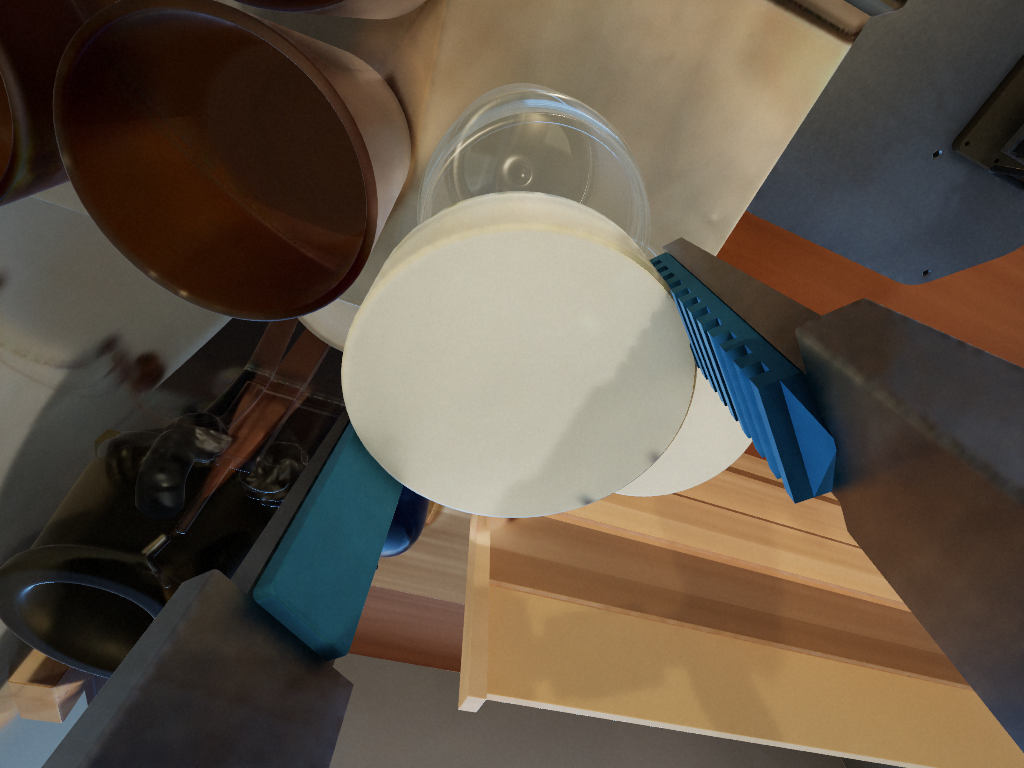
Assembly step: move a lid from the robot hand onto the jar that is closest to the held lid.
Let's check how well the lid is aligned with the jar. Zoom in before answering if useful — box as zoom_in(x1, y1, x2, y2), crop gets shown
zoom_in(230, 0, 800, 570)
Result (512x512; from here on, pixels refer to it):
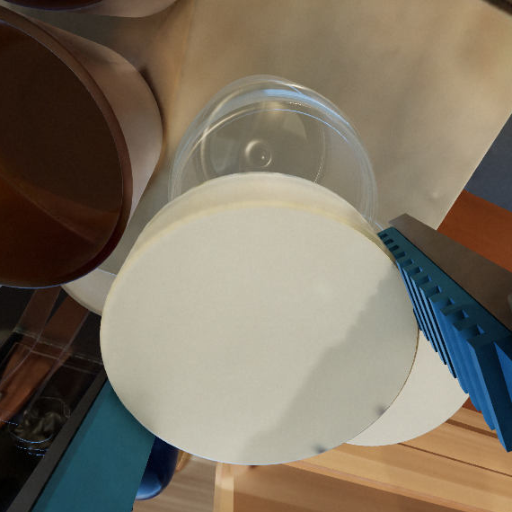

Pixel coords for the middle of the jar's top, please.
(274, 219)

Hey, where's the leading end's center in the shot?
(257, 309)

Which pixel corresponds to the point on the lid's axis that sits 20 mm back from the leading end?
(260, 360)

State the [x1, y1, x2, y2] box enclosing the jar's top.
[169, 100, 377, 310]

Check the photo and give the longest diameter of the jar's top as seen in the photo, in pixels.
213 px

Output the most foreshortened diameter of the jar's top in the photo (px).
205 px

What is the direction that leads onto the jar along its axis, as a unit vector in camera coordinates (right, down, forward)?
[-0.02, -0.55, 0.83]

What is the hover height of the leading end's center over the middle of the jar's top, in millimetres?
26 mm

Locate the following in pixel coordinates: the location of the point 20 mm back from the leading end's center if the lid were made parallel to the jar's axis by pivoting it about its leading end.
(260, 359)

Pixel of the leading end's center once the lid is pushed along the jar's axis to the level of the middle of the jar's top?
(254, 265)

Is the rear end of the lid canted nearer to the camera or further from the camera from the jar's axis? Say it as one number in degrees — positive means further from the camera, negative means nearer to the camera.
1

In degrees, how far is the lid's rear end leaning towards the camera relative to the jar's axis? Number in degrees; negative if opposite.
-1

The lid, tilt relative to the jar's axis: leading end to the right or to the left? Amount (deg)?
0°

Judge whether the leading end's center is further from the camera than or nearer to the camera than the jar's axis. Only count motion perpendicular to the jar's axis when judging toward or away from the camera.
further

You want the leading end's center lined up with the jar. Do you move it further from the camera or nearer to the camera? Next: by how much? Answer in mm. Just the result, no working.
nearer, 12 mm
